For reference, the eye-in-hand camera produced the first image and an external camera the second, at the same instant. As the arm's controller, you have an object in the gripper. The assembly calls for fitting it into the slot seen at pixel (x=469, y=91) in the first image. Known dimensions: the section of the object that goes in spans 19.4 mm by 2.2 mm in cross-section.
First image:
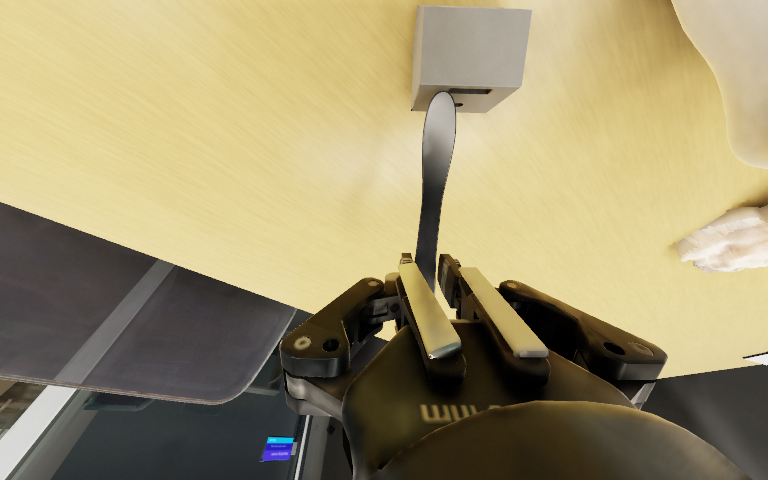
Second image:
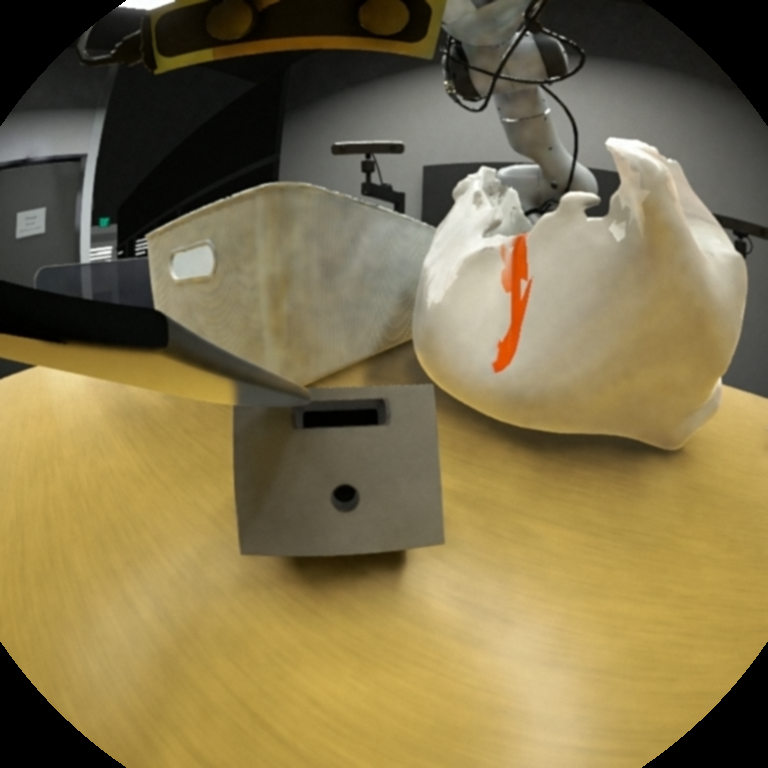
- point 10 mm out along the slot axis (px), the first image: (467,110)
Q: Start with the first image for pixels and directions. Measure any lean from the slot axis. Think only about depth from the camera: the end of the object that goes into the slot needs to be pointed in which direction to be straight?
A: Away from the camera
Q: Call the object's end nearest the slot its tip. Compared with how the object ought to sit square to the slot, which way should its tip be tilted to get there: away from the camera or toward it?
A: Away from the camera
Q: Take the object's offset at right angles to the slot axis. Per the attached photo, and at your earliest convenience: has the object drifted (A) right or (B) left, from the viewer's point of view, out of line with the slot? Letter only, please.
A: B
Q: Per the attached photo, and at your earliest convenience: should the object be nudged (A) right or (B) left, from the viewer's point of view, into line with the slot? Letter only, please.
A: A
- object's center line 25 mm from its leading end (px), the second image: (256,396)
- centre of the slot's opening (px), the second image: (340,413)
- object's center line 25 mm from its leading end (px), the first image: (438,138)
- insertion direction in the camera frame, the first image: [0.03, -0.98, -0.22]
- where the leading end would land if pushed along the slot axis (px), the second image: (281,403)
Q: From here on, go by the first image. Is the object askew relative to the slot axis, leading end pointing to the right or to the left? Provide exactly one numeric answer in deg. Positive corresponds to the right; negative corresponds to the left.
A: 2
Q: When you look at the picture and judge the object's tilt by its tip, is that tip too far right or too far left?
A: The tip is too far right.
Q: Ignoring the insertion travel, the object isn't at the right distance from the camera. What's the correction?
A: Move it farther from the camera.
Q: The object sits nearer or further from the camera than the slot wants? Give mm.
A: Nearer, 7.1 mm.
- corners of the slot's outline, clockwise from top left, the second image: (295,401), (385,398), (386,424), (295,428)
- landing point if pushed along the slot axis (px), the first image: (443,88)
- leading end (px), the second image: (281,402)
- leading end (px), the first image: (443,90)
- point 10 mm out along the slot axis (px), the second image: (340,407)
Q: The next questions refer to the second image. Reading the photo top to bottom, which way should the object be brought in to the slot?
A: Toward the bottom
